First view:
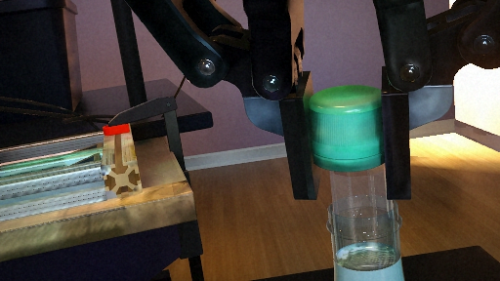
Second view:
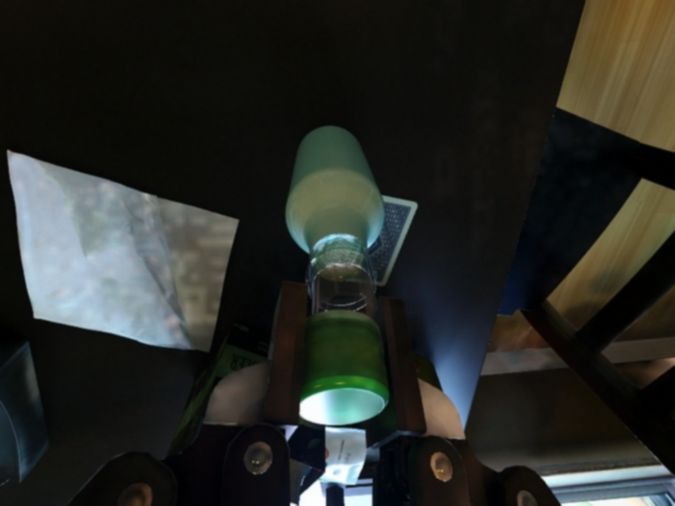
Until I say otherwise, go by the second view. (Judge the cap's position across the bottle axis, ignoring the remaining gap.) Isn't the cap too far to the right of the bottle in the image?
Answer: No
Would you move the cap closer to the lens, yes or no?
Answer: Yes
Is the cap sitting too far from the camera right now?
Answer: Yes
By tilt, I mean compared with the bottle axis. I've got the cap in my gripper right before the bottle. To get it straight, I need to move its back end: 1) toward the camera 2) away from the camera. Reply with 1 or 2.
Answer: 1
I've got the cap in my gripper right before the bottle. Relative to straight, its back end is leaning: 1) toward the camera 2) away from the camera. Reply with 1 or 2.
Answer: 2
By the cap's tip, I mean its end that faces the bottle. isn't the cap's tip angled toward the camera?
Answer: yes
